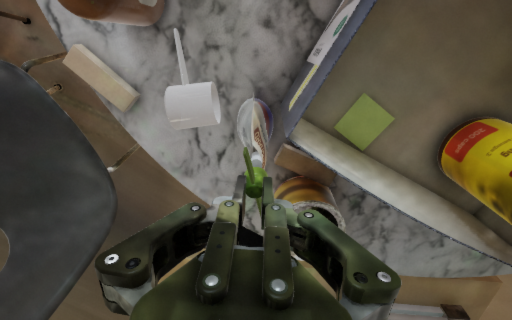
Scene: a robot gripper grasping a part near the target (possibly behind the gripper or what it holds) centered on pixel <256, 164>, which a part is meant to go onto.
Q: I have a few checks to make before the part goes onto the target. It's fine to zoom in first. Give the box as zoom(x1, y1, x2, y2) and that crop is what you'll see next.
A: zoom(200, 110, 300, 210)
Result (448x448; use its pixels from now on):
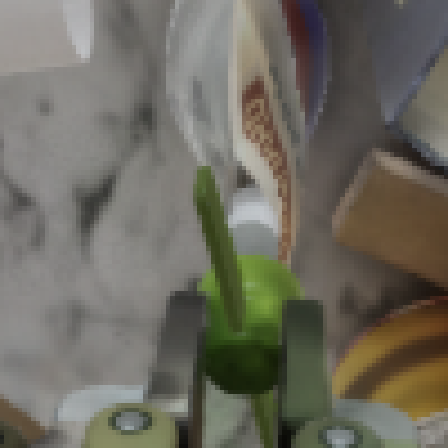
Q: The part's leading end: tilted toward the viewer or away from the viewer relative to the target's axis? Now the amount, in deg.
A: toward, 11 deg
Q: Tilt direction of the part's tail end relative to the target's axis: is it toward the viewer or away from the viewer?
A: away
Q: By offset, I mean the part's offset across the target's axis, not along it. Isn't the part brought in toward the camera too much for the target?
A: No
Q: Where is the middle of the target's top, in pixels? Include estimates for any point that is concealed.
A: [251, 246]
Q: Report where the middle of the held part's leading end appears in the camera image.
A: [251, 289]
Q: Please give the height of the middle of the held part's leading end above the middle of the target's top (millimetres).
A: 7.5 mm
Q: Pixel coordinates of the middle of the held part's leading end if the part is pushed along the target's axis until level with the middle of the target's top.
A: [252, 269]
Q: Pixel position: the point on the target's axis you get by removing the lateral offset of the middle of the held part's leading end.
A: [250, 265]
